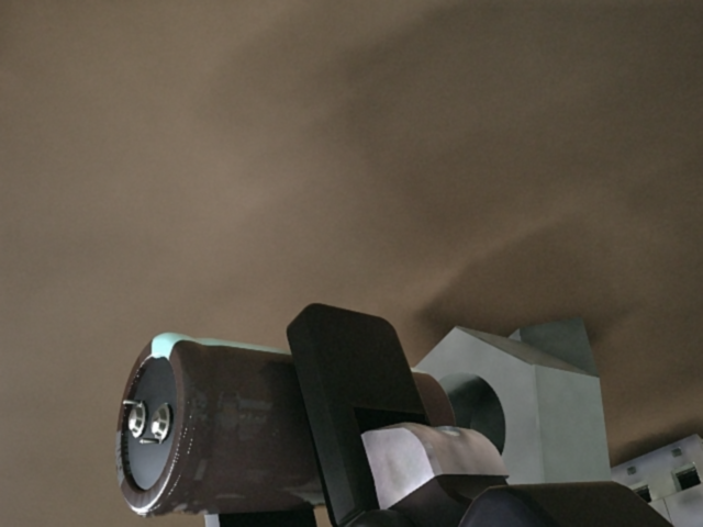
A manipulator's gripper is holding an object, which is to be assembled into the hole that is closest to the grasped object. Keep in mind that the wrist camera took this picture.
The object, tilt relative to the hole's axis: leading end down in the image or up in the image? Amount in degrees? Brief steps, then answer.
Leading end at (408, 433)
50 mm back along its center line: (205, 423)
If it were straight, that would be at (204, 418)
The difference has a component of 5.1 px down in the image
At about 5.97 px/mm, that's 5.1 / 5.97 = 0.9 mm
Its tail end leans asin(0.9 / 50) = 1° that way, so its leading end points up in the image
Final answer: Up, 1°

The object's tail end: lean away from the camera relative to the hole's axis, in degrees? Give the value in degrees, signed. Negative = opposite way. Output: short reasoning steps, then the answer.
Leading end at (408, 433)
50 mm back along its center line: (205, 423)
If it were straight, that would be at (204, 418)
The difference has a component of 1.9 px toward the camera
At about 2.56 px/mm, that's 1.9 / 2.56 = 0.7 mm
Its tail end leans asin(0.7 / 50) = 1° that way, so its leading end points away from the camera
Final answer: -1

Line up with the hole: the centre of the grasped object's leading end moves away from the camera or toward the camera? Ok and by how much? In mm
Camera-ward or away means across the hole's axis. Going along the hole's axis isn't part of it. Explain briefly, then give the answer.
Leading end at (408, 433), hole at (459, 428)
Gap along the axis ≈ 32.4 mm
Pushed straight in, it lands at (498, 440)
Its miss has a component of 39.8 px toward the camera
Scale that way ≈ 2.99 px/mm
Offset = 39.8 / 2.99 = 13.3 mm
Final answer: Away, 13.3 mm
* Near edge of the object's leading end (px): (459, 438)
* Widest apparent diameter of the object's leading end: 136 px
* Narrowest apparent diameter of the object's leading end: 94 px
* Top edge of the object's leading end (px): (411, 367)
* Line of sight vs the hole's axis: 41°
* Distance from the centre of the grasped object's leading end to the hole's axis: 13.5 mm
